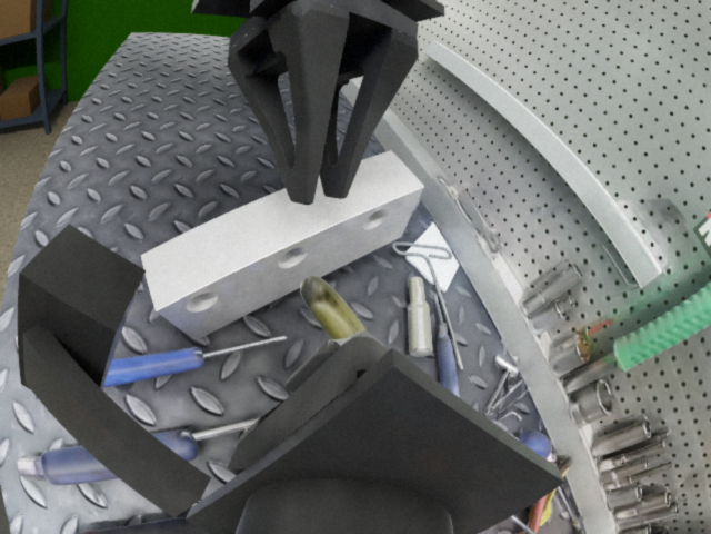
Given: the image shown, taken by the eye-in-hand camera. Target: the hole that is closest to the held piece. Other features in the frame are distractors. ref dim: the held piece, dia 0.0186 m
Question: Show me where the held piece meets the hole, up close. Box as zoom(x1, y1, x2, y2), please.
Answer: zoom(230, 200, 390, 360)
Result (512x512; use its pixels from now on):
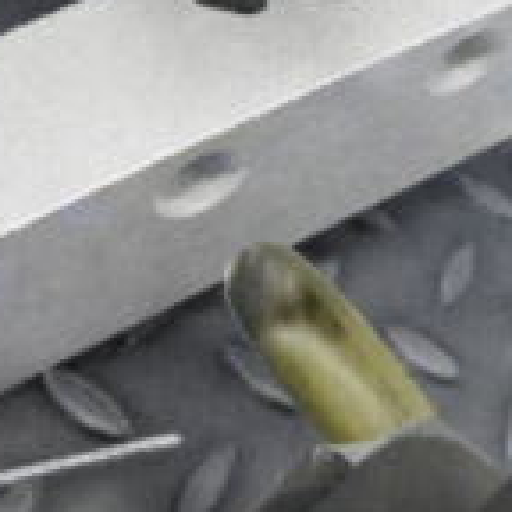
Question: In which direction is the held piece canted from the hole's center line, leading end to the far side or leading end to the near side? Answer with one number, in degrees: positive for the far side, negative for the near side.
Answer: 3
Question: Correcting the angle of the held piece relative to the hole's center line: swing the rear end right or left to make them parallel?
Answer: left
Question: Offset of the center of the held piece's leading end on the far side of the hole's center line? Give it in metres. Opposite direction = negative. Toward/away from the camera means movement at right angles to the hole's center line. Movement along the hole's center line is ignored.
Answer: 0.0047
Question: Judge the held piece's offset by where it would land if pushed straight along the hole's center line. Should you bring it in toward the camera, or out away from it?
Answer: In toward the camera
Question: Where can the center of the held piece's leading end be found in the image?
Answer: (246, 258)
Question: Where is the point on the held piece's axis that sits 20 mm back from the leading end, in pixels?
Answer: (312, 340)
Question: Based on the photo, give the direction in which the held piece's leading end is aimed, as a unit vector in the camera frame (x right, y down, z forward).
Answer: [-0.63, -0.69, 0.36]
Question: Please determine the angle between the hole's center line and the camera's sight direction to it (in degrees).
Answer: 63
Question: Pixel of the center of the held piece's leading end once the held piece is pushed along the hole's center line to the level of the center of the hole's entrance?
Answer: (208, 194)
